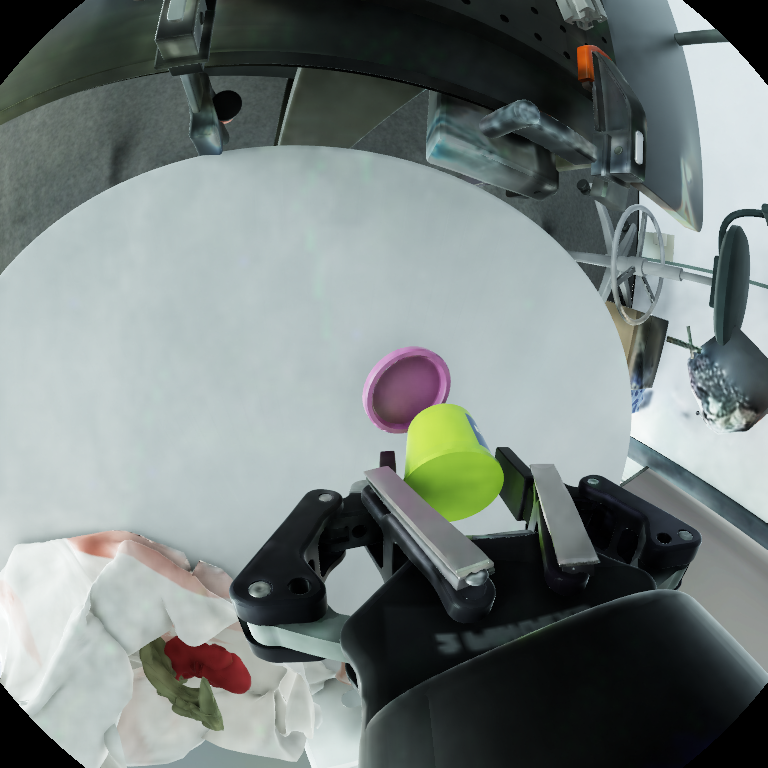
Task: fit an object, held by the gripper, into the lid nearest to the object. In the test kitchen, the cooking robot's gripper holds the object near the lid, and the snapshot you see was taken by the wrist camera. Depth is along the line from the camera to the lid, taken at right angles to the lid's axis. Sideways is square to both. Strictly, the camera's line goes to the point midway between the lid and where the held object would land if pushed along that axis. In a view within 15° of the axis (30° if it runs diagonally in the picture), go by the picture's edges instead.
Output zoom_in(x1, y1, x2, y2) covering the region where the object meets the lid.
zoom_in(320, 330, 560, 570)
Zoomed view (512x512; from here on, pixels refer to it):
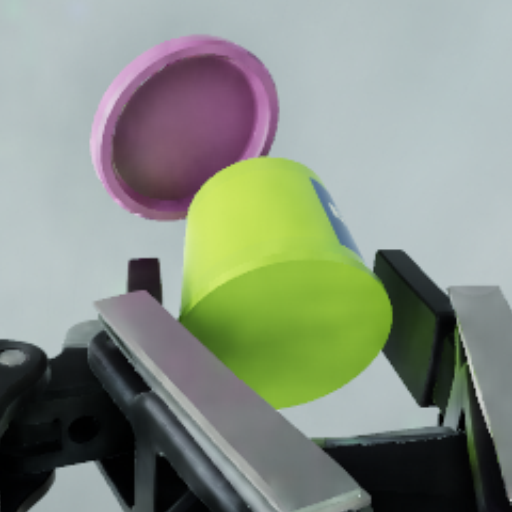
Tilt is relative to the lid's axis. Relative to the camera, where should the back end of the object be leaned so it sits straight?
Away from the camera
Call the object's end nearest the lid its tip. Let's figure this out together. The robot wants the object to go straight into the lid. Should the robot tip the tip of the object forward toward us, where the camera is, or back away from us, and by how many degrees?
Forward toward us, 10 degrees.
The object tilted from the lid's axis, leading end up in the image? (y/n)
yes
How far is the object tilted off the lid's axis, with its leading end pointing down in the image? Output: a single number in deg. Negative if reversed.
-18
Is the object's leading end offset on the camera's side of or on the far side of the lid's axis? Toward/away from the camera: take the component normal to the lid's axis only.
far side
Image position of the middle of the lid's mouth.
[193, 135]
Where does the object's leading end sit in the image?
[258, 213]
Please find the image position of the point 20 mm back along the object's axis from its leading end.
[271, 261]
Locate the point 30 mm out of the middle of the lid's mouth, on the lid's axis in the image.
[251, 187]
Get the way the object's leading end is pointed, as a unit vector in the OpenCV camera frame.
[-0.01, -0.45, 0.89]
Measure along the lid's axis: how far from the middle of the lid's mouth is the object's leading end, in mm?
8.0 mm
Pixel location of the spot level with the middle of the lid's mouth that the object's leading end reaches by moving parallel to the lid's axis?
[243, 200]
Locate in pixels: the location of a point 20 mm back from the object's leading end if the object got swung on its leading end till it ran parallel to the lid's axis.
[298, 251]
